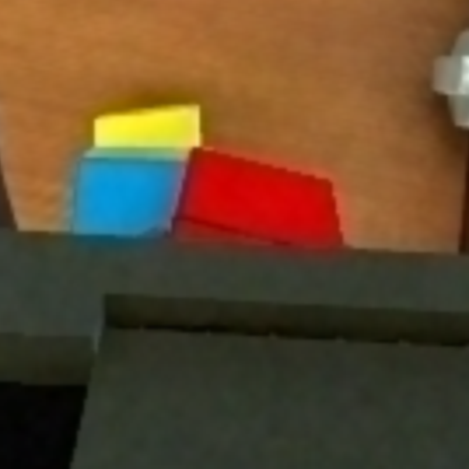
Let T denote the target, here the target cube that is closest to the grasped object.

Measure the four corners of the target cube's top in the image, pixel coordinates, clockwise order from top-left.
(75, 156), (220, 160), (211, 321), (58, 320)
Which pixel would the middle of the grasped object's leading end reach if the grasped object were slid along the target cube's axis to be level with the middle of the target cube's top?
(242, 233)
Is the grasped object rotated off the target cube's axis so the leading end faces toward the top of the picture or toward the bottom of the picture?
Up
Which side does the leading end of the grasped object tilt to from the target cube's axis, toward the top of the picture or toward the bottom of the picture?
Up
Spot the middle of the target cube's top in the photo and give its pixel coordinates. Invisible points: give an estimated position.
(142, 237)
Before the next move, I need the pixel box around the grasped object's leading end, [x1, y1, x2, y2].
[151, 143, 334, 332]
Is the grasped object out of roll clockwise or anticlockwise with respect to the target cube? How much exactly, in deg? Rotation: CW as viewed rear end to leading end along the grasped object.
Clockwise, 12 degrees
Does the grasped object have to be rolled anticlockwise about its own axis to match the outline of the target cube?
Yes
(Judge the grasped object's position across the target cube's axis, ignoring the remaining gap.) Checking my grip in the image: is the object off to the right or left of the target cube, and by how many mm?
Right, 20 mm
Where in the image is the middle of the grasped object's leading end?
(244, 238)
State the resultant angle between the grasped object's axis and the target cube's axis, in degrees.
16 degrees
